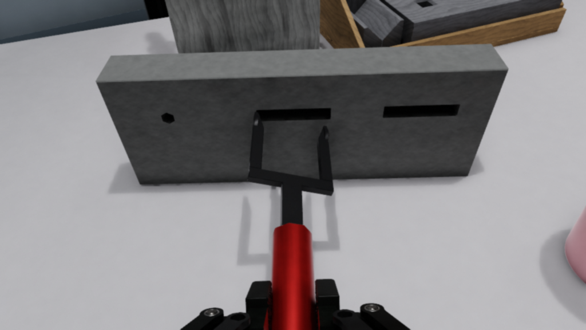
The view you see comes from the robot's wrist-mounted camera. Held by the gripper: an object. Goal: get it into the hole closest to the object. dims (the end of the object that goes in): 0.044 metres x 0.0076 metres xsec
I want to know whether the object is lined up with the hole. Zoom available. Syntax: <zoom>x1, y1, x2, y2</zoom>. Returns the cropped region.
<zoom>110, 0, 440, 330</zoom>
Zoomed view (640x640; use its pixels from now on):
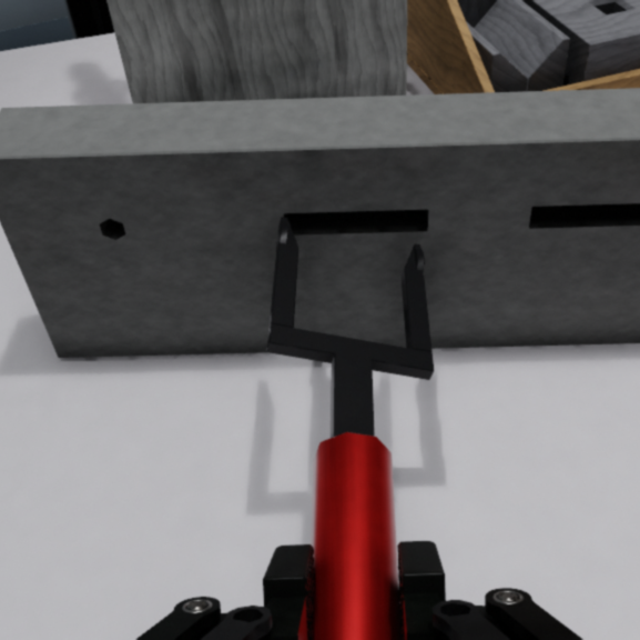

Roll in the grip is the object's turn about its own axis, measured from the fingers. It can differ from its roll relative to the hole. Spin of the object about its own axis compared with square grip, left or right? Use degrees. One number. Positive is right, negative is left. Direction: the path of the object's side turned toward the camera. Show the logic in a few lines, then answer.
Across its leading end, its midline runs from (279, 221) to (418, 249)
Square in the fingers, that would run from (279, 238) to (422, 232)
So it's rolled about 17° right
So: 17

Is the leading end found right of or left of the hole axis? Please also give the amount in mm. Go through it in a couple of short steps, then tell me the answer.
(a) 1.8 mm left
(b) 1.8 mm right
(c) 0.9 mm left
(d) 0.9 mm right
Leading end at (350, 235), hole at (356, 222)
Gap along the axis ≈ 6.6 mm
Pushed straight in, it lands at (350, 222)
Its miss has a component of 5.8 px left
Scale that way ≈ 3.2 px/mm
Offset = 5.8 / 3.2 = 1.8 mm
So: a

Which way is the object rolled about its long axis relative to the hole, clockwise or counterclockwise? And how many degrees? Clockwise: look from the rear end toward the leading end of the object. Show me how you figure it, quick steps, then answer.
Across its leading end, its midline runs from (279, 221) to (418, 249)
Matched to the hole, that would run from (278, 237) to (422, 233)
So it's rolled about 16° clockwise
So: clockwise, 16 deg

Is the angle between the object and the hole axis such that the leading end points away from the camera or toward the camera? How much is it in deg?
away, 1 deg
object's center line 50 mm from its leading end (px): (351, 353)
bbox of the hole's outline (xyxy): [283, 209, 428, 235]
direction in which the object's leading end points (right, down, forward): [-0.01, -0.69, 0.72]
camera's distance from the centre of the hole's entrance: 25.2 cm
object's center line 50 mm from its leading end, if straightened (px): (350, 355)
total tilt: 1 deg
